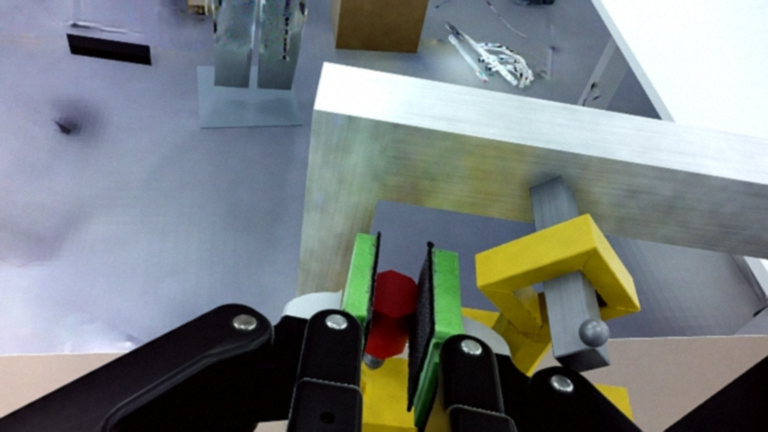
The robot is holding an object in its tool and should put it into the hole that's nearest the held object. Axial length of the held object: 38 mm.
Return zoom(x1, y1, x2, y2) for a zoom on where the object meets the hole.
zoom(300, 292, 440, 432)
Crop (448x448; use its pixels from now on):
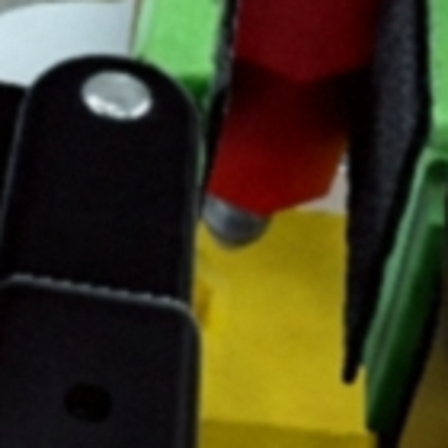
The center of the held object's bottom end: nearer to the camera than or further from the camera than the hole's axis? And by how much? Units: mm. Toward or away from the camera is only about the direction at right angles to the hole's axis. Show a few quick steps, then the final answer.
Leading end at [229, 236], hole at [169, 297]
Gap along the axis ≈ 8.2 mm
Pushed straight in, it lands at [218, 273]
Its miss has a component of 36.9 px further from the camera
Scale that way ≈ 9.08 px/mm
Offset = 36.9 / 9.08 = 4.1 mm
Final answer: 4.1 mm further
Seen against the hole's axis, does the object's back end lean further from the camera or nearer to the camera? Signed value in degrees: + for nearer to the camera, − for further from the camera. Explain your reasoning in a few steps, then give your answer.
If it were straight, the object would be seen about 28° from end-on
It's seen about 33° from end-on
Its back end leans 33 - 28 = 5° further from the camera, so its leading end points nearer to the camera
Final answer: -5
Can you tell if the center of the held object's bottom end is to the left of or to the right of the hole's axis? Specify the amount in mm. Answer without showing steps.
4.0 mm right
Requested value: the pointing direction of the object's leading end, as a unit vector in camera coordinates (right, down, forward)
[-0.17, 0.71, 0.69]
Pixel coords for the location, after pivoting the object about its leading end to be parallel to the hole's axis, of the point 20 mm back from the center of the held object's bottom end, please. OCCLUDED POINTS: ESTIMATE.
[261, 135]
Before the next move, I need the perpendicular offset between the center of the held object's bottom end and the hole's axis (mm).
5.7
